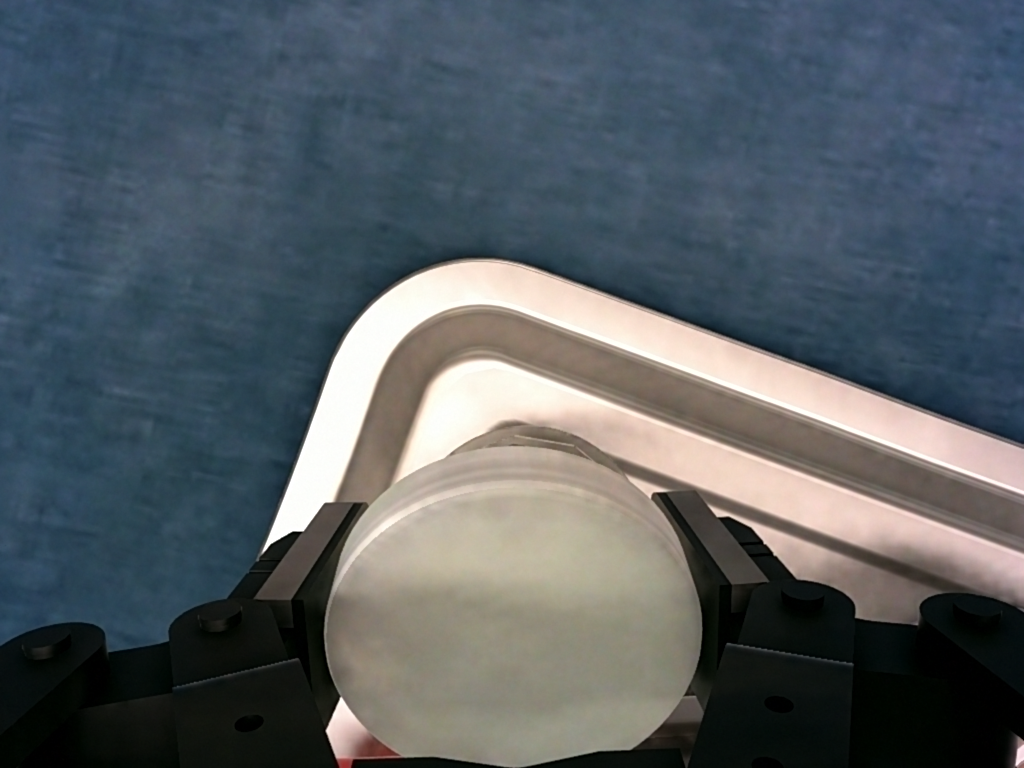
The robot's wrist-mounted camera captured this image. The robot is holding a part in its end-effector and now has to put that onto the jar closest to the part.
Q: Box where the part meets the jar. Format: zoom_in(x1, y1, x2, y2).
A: zoom_in(270, 228, 810, 768)
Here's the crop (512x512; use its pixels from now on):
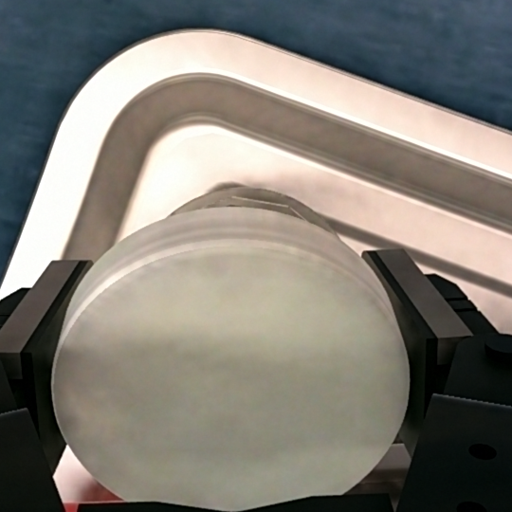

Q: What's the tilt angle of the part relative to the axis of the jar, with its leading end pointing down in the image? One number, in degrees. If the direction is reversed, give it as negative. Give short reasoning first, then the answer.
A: Leading end at [230, 352]
10 mm back along its center line: [231, 395]
If it were straight, that would be at [225, 367]
The difference has a component of 30.6 px down in the image
At about 6.92 px/mm, that's 30.6 / 6.92 = 4.4 mm
Its rear end leans asin(4.4 / 10) = 26° that way, so its leading end points up in the image
Final answer: -26

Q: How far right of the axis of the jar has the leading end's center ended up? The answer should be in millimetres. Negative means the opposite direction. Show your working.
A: Leading end at [230, 352], jar at [241, 313]
Gap along the axis ≈ 37.6 mm
Pushed straight on, it lands at [241, 313]
Its miss has a component of 0.6 px right
Scale that way ≈ 4.98 px/mm
Offset = 0.6 / 4.98 = 0.1 mm
Final answer: 0.1

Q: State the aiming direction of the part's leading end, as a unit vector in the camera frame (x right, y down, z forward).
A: [-0.02, -0.41, 0.91]

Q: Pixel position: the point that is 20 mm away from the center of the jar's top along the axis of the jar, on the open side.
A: [235, 331]

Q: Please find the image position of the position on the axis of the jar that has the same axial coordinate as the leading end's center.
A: [229, 352]

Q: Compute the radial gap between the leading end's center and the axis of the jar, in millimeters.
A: 0.1
